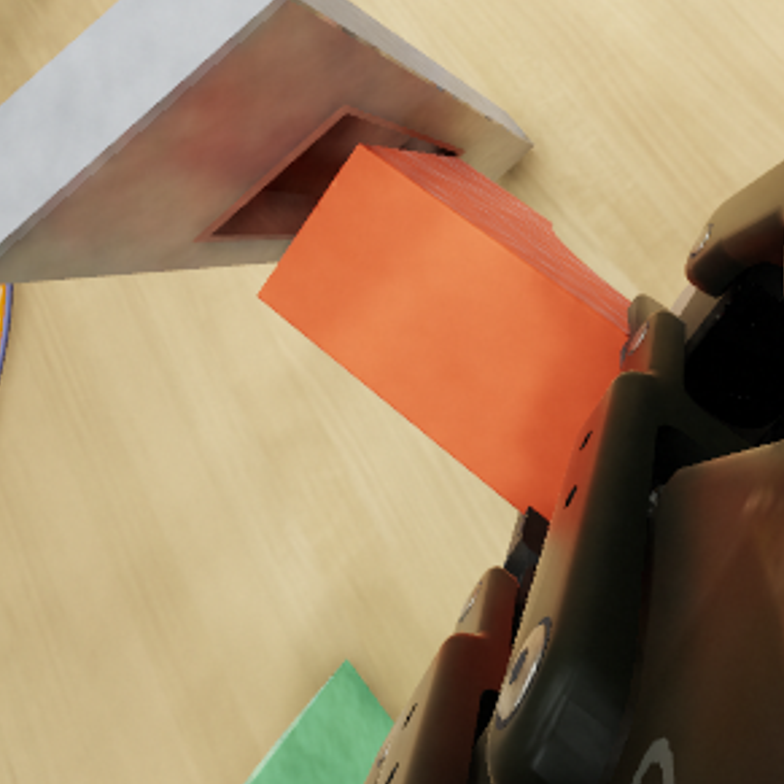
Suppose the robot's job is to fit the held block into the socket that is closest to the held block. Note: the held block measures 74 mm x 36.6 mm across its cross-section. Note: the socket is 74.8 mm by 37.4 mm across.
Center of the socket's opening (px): (360, 186)
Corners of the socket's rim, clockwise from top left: (209, 236), (346, 113), (458, 153), (369, 234)
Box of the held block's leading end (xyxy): [255, 142, 458, 297]
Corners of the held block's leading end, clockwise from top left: (359, 142), (458, 157), (392, 257), (255, 297)
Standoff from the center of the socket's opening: 9 mm
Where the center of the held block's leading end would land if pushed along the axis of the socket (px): (359, 185)
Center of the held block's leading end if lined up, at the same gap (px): (379, 212)
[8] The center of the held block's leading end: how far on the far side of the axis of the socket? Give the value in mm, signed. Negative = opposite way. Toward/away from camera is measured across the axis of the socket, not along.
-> 0
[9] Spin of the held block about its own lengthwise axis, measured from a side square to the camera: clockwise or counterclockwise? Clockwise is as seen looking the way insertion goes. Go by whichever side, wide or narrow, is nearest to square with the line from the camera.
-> Counterclockwise
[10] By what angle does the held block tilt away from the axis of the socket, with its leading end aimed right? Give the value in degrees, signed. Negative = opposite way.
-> -15
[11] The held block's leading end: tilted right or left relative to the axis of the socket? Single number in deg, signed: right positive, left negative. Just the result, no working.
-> -15
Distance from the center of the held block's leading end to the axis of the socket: 0 mm
